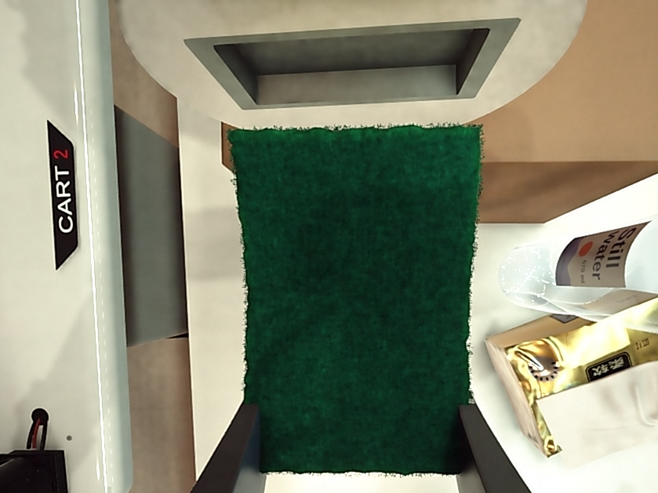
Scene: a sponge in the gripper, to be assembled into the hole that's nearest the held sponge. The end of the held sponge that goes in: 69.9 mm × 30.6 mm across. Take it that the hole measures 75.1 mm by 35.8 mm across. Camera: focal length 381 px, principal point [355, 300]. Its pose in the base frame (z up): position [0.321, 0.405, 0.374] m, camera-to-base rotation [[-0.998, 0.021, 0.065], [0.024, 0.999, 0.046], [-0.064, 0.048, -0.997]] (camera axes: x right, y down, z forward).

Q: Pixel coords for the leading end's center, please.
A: [354, 137]
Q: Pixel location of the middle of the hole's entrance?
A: [352, 72]
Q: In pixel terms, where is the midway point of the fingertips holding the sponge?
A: [359, 373]
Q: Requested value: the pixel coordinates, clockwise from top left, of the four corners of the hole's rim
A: [211, 44], [491, 27], [460, 94], [254, 105]
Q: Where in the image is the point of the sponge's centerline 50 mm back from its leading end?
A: [356, 301]
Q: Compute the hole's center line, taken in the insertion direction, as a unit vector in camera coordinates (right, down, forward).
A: [-0.02, -1.00, -0.05]
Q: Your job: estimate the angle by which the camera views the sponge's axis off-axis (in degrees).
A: 75 deg
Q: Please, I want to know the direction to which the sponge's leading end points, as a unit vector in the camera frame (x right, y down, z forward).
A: [-0.01, -0.99, -0.14]
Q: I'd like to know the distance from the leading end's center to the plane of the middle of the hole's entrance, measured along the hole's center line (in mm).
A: 21.9 mm
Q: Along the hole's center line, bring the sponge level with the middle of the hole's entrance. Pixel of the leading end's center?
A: [352, 63]
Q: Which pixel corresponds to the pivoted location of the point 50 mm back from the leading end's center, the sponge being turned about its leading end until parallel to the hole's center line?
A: [358, 302]
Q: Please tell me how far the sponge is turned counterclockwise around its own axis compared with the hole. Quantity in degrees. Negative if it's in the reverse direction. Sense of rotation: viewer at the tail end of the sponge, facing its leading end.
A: -1
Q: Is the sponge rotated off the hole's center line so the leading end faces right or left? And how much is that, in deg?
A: right, 1 deg
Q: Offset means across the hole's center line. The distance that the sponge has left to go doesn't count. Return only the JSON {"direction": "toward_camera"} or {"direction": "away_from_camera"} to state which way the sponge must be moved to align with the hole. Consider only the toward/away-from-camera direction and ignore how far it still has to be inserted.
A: {"direction": "away_from_camera"}
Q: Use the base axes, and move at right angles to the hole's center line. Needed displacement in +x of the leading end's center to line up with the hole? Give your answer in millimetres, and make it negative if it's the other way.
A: 0.5
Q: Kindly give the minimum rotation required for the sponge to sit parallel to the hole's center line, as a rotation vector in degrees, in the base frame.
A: [5, 0, 1]
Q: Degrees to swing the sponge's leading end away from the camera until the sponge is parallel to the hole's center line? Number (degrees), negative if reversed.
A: 6
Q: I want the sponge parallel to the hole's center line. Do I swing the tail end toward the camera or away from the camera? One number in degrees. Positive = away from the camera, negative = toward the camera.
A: -6
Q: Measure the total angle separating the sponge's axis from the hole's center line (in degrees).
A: 6 deg
